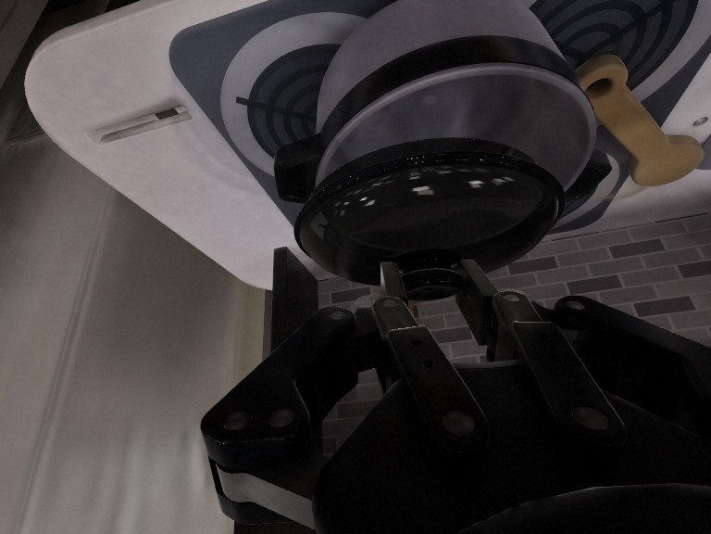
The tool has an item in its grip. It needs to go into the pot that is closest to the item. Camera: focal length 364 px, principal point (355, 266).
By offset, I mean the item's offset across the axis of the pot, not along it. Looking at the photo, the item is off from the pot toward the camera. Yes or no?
No
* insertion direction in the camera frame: [-0.08, -0.90, 0.44]
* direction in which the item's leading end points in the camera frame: [-0.04, -0.93, 0.35]
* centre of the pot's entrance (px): (447, 189)
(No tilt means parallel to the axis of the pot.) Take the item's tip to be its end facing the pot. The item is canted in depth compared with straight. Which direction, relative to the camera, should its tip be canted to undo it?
Away from the camera
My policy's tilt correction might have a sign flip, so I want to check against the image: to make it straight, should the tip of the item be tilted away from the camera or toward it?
The tip should be tilted away from the camera.
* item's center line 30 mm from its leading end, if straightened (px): (430, 271)
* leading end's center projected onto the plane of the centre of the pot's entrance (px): (417, 201)
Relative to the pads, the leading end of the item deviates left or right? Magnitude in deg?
0°
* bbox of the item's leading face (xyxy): [305, 137, 545, 258]
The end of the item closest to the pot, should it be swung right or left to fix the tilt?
It should be swung left.
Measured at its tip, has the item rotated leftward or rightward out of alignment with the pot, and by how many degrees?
Rightward, 4°
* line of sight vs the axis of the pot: 55°
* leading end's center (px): (420, 215)
